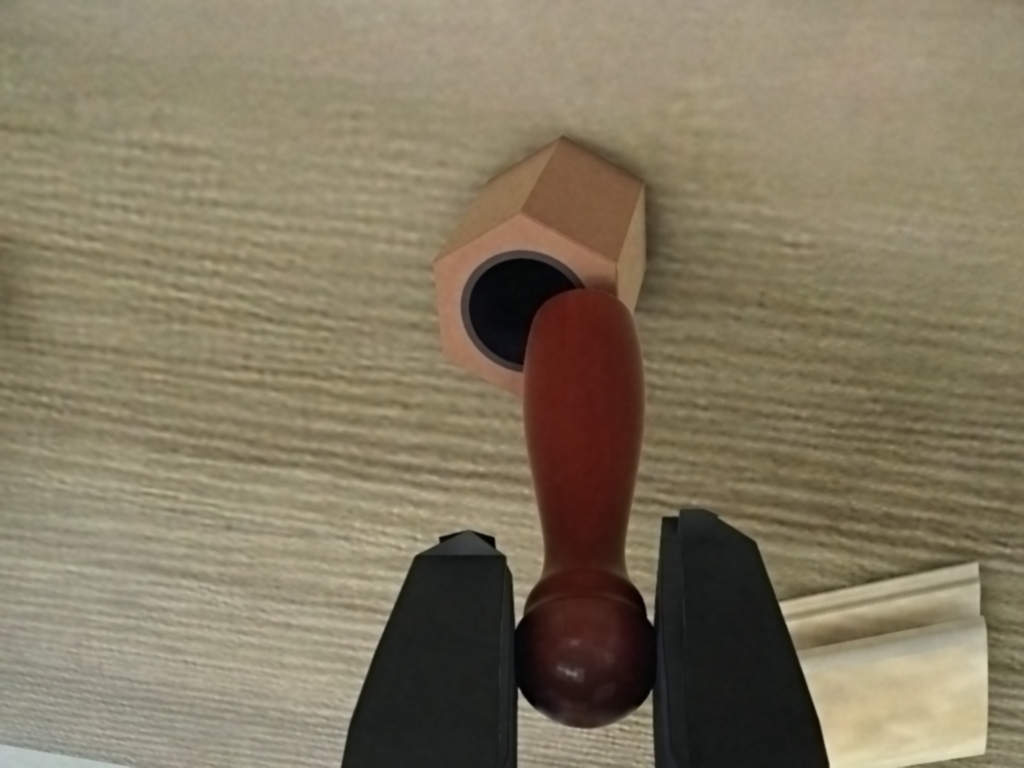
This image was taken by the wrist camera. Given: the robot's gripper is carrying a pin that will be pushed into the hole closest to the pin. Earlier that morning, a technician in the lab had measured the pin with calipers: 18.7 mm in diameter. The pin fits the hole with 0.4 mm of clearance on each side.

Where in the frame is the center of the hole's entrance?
[526, 313]
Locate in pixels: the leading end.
[583, 327]
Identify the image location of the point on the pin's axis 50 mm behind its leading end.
[584, 567]
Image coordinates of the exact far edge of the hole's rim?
[507, 361]
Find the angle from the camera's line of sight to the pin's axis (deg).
39°
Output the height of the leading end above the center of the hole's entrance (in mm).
4 mm
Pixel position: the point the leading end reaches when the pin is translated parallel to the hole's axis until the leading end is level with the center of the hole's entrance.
[586, 318]
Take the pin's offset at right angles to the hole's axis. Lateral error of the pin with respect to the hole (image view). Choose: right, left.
Right
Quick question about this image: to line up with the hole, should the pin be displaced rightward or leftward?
It should be displaced leftward.
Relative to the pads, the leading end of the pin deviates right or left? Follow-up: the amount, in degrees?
0°
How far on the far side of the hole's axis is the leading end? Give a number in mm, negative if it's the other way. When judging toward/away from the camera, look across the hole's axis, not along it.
-3
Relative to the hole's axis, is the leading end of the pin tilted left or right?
left
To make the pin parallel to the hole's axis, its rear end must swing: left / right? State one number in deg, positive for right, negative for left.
-13
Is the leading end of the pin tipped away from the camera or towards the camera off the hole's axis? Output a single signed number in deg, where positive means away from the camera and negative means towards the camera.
-10
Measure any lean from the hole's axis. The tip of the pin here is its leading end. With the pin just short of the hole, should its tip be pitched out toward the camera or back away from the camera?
Back away from the camera
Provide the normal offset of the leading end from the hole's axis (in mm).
10 mm
